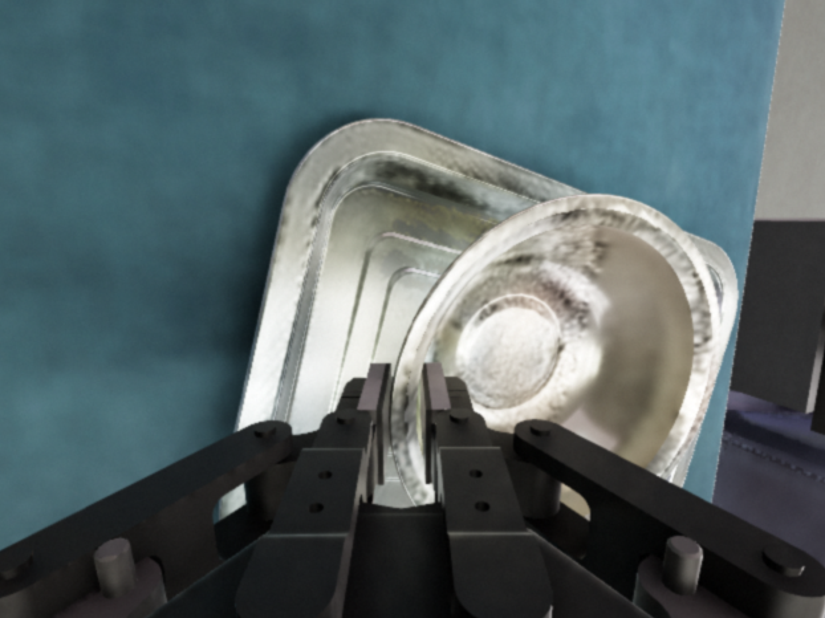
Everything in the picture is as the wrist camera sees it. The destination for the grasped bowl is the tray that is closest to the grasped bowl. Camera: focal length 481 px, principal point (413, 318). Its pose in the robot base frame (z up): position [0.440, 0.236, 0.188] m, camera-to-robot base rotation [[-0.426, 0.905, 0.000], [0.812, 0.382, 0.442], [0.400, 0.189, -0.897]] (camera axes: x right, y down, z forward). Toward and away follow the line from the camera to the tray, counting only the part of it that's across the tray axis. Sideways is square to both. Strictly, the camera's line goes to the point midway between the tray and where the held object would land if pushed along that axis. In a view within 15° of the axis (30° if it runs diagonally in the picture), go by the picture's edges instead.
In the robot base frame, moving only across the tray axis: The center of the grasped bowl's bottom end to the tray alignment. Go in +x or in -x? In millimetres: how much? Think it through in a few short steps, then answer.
Move down in the image ≈ 11.2 mm, along [1.00, -0.01, 0.00]
Move away from the camera ≈ 26.5 mm, along [0.01, 1.00, 0.00]
x: 11.2 × 1.0 + 26.5 × 0.01 = 11.5 mm
So: +x, 11.5 mm
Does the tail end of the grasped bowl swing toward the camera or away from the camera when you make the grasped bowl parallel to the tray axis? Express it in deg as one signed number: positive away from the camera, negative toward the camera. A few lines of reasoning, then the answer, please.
If it were straight, the grasped bowl would be seen about 38° from end-on
It's seen about 36° from end-on
Its tail end leans 38 - 36 = 2° toward the camera, so its leading end points away from the camera
So: 2
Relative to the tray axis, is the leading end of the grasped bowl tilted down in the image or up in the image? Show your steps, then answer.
Leading end at (509, 352)
30 mm back along its center line: (552, 378)
If it were straight, that would be at (557, 373)
The difference has a component of 6.9 px down in the image
At about 2.74 px/mm, that's 6.9 / 2.74 = 2.5 mm
Its tail end leans asin(2.5 / 30) = 5° that way, so its leading end points up in the image
So: up
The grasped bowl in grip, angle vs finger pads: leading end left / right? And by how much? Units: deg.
left, 19°
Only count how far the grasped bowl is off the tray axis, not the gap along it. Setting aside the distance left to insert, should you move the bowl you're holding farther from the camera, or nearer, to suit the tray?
Farther
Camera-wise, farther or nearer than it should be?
Nearer
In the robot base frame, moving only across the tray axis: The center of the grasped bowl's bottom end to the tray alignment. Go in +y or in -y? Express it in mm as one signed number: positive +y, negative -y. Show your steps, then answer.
Move down in the image ≈ 11.2 mm, along [1.00, -0.01, 0.00]
Move away from the camera ≈ 26.5 mm, along [0.01, 1.00, 0.00]
y: 11.2 × -0.01 + 26.5 × 1.0 = 26.4 mm
So: 26.4
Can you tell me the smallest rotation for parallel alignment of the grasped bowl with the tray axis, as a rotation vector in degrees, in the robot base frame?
[-2, -5, 0]
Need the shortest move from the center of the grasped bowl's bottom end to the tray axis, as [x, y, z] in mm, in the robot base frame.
[11.5, 26.3, 0.0]
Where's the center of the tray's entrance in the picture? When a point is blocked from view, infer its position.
(534, 393)
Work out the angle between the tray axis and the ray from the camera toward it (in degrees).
43°
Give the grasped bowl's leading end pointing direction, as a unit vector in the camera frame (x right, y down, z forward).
[-0.33, -0.25, 0.91]
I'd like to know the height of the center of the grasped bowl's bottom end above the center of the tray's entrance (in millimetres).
4.9 mm
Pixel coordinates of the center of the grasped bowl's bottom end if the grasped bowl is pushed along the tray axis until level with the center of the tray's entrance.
(503, 349)
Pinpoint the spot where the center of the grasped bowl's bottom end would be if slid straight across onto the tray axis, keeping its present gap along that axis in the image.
(541, 396)
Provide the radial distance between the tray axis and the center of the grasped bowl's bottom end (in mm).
28.7 mm
